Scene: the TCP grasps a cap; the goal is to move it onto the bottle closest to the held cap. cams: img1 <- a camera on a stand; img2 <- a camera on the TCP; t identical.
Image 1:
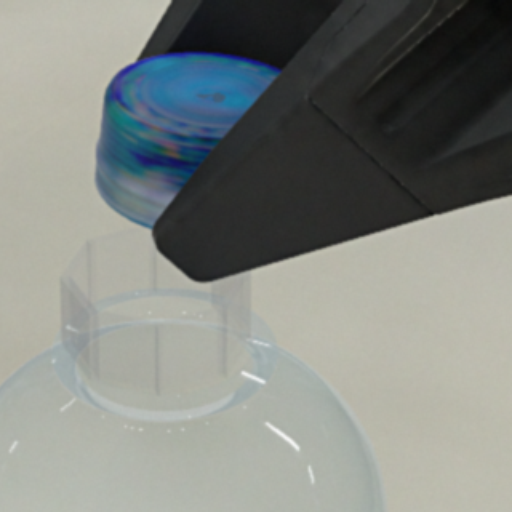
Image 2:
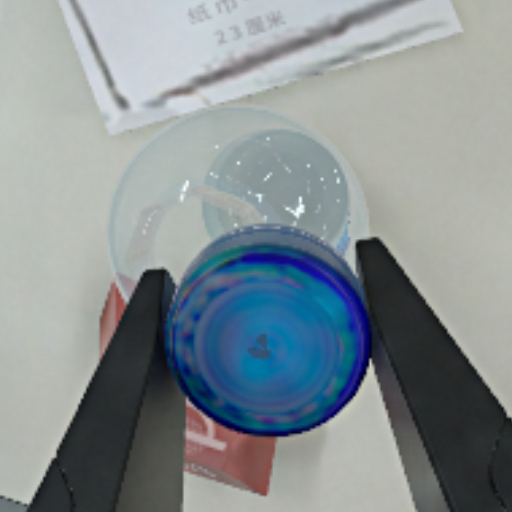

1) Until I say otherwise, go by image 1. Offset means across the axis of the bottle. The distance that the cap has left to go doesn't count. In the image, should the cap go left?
Yes
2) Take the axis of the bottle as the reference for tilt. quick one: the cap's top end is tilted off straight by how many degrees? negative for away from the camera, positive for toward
-4.8°
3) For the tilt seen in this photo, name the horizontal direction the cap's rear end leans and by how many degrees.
Right, 5.4°
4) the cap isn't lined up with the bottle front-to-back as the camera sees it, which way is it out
back, away from the camera
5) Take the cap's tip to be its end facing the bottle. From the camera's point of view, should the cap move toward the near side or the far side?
Toward the near side.
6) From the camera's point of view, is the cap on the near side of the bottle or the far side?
The far side.
